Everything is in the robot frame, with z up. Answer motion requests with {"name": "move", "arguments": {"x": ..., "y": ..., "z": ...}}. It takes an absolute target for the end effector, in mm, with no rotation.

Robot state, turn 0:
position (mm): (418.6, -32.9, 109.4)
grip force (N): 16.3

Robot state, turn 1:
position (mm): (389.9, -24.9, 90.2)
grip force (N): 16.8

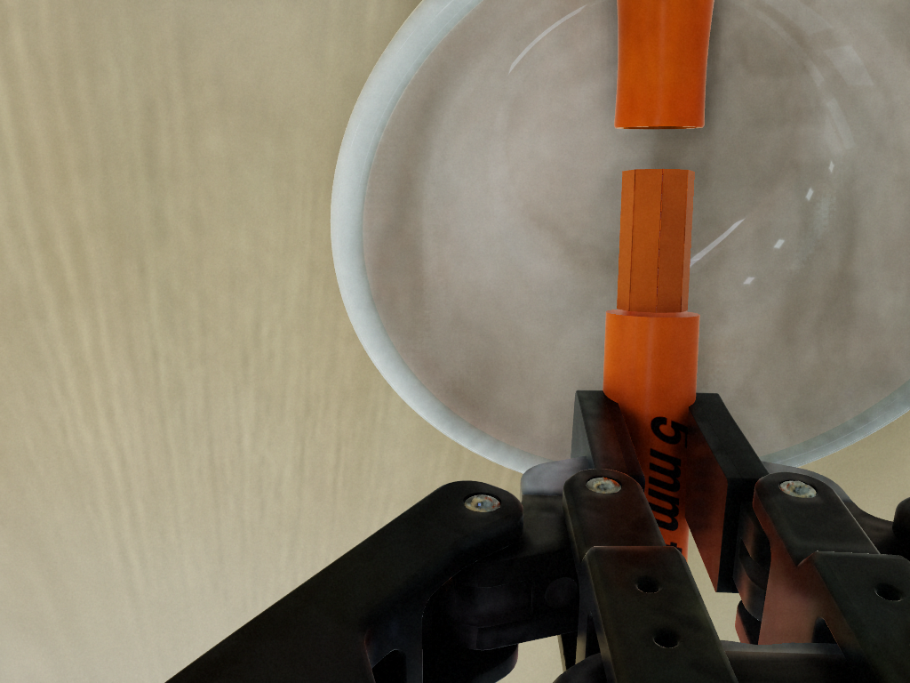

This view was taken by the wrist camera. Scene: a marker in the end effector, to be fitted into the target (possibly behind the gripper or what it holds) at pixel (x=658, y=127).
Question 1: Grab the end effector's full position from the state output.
(389.9, -24.9, 90.2)
